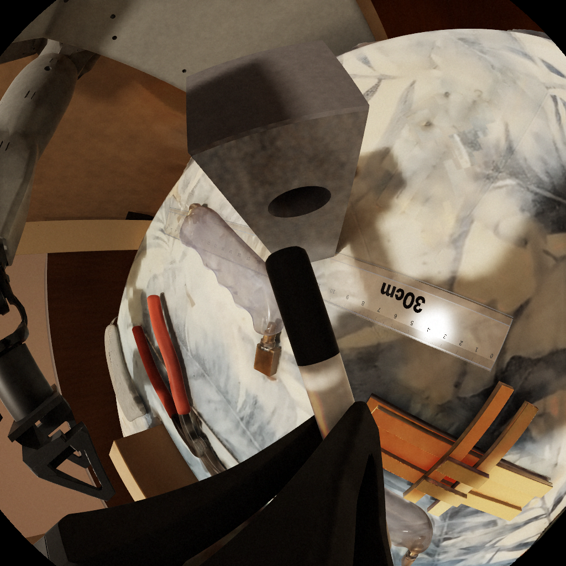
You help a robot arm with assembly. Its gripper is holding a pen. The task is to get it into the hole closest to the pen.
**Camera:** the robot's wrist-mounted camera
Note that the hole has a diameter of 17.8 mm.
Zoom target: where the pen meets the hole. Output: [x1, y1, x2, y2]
[100, 130, 420, 450]
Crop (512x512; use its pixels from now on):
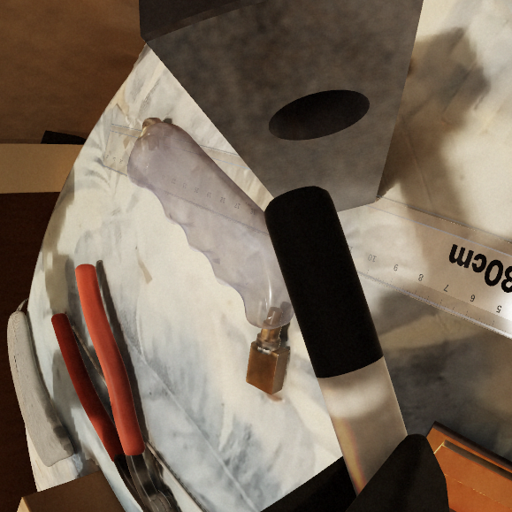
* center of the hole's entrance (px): (319, 117)
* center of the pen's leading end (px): (294, 197)
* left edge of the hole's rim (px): (269, 130)
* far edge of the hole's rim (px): (322, 136)
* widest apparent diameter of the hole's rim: 104 px
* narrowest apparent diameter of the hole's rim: 44 px
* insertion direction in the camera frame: [-0.23, -0.96, 0.15]
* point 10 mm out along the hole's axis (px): (334, 170)
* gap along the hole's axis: 11.5 mm
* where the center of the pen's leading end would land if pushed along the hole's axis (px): (279, 138)
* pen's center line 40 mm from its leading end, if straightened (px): (347, 420)
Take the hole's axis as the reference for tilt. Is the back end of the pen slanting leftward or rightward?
It slants rightward.
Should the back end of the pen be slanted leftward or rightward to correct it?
It should be slanted leftward.
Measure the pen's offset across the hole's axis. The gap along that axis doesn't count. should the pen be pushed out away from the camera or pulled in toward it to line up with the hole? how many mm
pulled in toward the camera, 4.5 mm
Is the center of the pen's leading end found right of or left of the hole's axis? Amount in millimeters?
left, 7.7 mm
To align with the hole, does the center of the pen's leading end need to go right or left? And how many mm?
right, 7.7 mm
